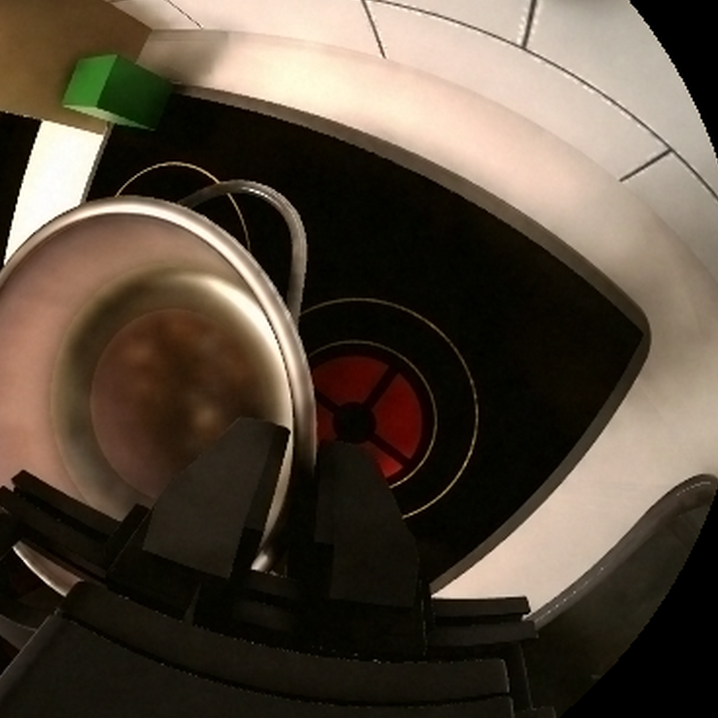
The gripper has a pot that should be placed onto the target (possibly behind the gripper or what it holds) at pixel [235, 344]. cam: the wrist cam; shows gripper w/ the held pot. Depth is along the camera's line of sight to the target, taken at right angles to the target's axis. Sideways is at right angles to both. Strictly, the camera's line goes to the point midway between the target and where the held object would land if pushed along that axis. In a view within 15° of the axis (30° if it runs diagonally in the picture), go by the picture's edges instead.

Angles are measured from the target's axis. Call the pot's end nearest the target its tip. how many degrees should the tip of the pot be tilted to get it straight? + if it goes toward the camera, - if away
+18.6°
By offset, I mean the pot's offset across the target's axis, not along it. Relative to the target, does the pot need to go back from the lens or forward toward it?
Forward toward the lens, 23 mm.
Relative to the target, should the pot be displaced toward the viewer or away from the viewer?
Toward the viewer
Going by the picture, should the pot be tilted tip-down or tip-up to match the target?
tip-up
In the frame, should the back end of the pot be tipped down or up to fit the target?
down
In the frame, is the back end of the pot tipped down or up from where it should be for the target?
up
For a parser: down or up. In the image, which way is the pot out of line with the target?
down
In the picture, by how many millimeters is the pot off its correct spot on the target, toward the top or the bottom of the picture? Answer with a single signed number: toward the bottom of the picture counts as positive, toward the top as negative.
+14 mm
